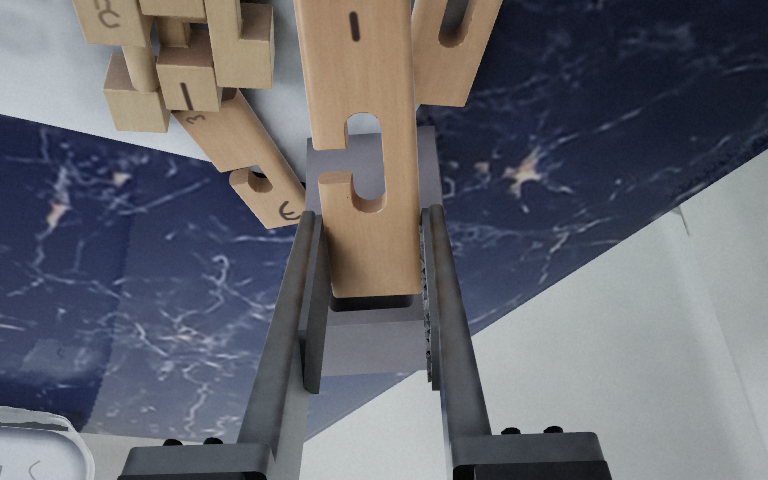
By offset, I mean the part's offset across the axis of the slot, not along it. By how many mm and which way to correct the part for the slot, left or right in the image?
2.8 mm left

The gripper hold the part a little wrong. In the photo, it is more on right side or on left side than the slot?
Right side

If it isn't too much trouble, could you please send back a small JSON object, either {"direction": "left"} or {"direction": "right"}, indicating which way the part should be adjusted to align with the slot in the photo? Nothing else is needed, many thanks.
{"direction": "left"}

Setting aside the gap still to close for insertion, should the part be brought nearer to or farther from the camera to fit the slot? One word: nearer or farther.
farther

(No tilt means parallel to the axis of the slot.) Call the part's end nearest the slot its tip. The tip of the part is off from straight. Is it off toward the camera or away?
toward

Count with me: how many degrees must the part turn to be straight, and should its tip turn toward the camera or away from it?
28 degrees, away from the camera.
